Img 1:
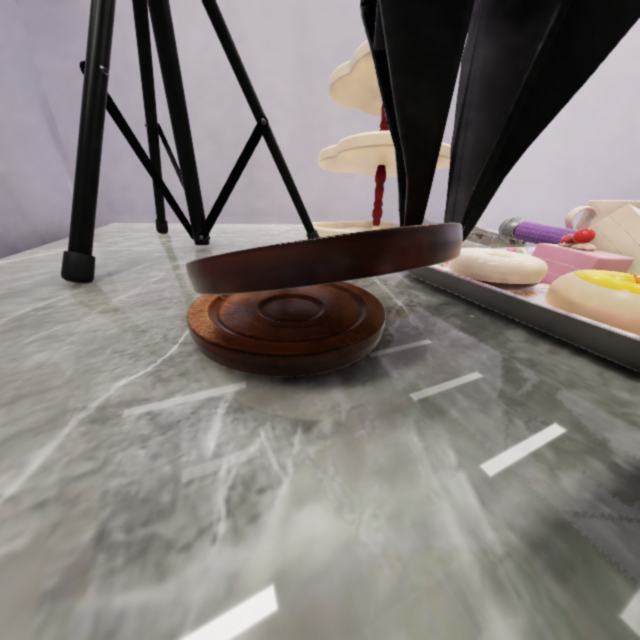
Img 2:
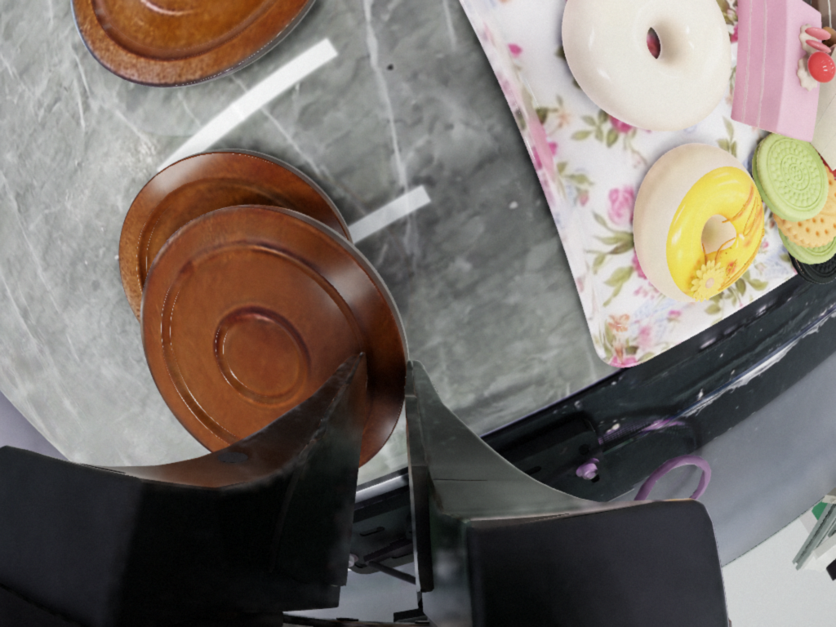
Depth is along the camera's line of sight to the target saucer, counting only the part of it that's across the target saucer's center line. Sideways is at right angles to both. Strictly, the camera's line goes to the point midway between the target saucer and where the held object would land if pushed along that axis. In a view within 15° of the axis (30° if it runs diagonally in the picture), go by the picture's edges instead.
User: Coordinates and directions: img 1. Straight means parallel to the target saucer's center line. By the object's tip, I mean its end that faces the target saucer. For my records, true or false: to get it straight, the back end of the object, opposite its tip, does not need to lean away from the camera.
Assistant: True

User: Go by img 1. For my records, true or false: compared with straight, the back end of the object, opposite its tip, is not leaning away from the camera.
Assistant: False

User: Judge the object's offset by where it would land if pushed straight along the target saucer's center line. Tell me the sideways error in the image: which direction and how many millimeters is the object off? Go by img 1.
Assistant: Right, 17 mm

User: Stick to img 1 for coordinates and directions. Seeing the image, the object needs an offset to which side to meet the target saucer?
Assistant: The left

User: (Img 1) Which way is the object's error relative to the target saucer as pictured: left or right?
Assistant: Right

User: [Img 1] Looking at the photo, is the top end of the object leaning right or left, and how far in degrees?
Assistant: Left, 10°

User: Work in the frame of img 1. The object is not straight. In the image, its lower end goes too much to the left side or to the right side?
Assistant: right

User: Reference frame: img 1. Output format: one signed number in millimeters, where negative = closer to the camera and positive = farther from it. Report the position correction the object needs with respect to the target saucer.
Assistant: 21

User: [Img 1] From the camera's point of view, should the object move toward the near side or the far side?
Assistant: Toward the far side.
